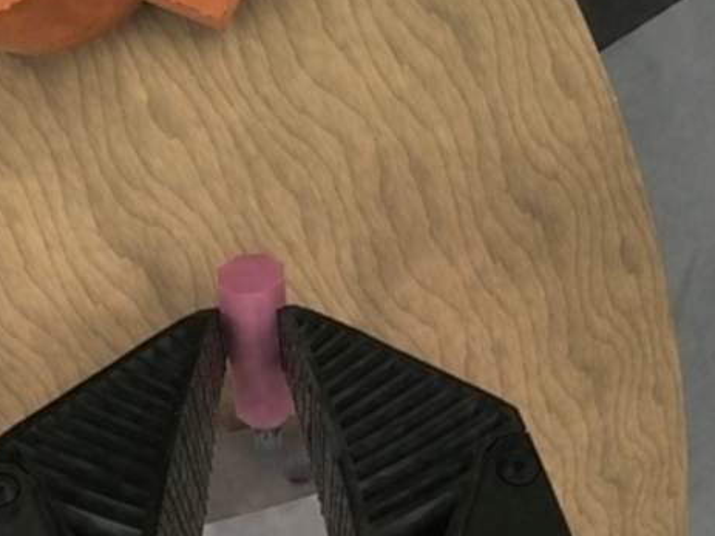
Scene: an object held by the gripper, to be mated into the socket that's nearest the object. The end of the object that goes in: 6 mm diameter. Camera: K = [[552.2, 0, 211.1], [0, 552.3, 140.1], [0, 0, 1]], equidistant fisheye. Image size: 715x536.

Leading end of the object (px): [269, 452]
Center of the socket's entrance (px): [299, 469]
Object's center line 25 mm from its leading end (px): [262, 387]
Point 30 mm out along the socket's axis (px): [299, 401]
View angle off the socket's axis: 27°
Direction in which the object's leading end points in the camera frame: [0.13, 0.91, 0.38]
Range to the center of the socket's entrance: 13.8 cm
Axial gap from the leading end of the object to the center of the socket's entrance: 1.1 mm
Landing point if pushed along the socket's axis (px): [269, 454]
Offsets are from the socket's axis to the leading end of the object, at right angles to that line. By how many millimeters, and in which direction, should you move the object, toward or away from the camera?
5.0 mm toward the camera
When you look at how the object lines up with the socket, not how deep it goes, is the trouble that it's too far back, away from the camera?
Yes
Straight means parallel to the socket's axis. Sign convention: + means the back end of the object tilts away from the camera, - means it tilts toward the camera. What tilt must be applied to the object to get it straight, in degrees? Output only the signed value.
-5
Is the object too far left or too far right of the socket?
left
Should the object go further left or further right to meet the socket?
right
